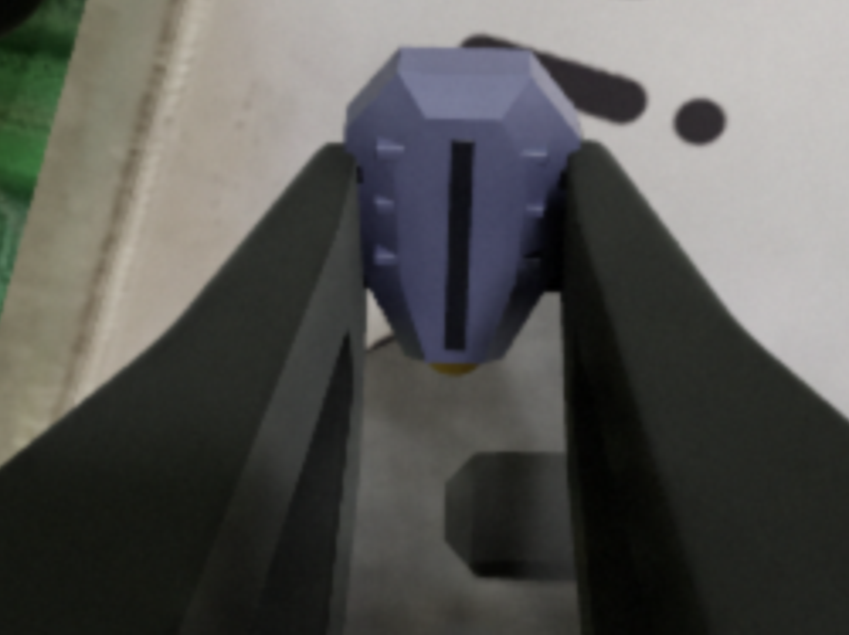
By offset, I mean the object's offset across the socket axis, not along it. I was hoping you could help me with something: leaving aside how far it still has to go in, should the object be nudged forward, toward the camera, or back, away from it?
back
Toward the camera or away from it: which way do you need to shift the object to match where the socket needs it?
Away
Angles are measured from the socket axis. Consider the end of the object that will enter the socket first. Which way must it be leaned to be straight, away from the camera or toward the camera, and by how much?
Toward the camera, 3°
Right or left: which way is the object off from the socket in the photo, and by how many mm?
Left, 10.8 mm
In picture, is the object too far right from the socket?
No
